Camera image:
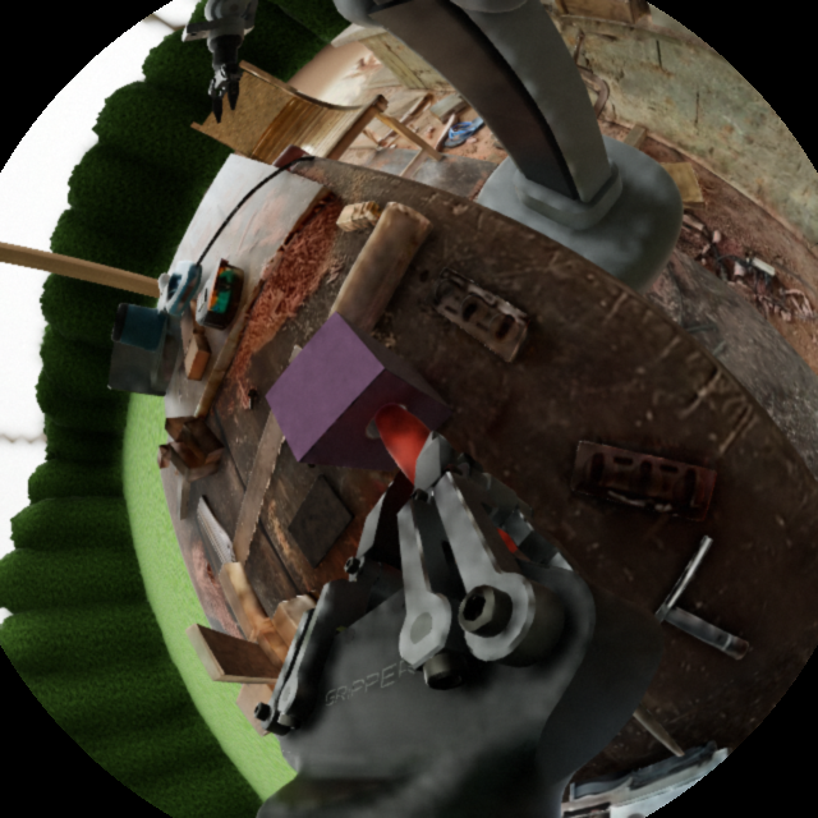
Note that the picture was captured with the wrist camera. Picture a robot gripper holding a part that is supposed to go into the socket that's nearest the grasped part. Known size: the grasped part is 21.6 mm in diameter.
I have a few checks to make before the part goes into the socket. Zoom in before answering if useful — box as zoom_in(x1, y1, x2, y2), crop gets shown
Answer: zoom_in(320, 340, 450, 470)
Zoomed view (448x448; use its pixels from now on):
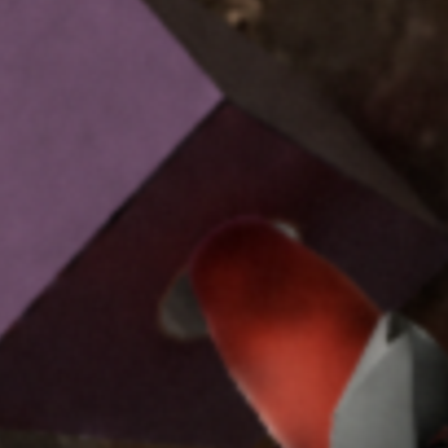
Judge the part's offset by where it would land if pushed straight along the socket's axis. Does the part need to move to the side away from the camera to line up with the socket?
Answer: Yes
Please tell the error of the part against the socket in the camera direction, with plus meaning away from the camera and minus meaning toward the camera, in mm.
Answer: -9.0 mm
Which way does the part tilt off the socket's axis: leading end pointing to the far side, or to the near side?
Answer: Far side
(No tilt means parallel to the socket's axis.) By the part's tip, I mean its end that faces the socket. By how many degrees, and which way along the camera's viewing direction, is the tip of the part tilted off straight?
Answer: 3° away from the camera
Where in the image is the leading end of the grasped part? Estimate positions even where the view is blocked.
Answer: (228, 251)
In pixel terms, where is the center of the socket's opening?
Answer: (231, 281)
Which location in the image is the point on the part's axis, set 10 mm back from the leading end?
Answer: (266, 298)
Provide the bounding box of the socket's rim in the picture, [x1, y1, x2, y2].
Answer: [161, 222, 298, 337]
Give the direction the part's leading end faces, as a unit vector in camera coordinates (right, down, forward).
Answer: [-0.57, -0.65, 0.50]
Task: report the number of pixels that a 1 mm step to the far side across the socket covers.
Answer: 3.0
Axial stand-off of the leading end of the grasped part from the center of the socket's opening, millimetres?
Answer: 0.5 mm
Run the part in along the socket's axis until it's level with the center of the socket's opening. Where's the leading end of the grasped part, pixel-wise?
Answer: (226, 249)
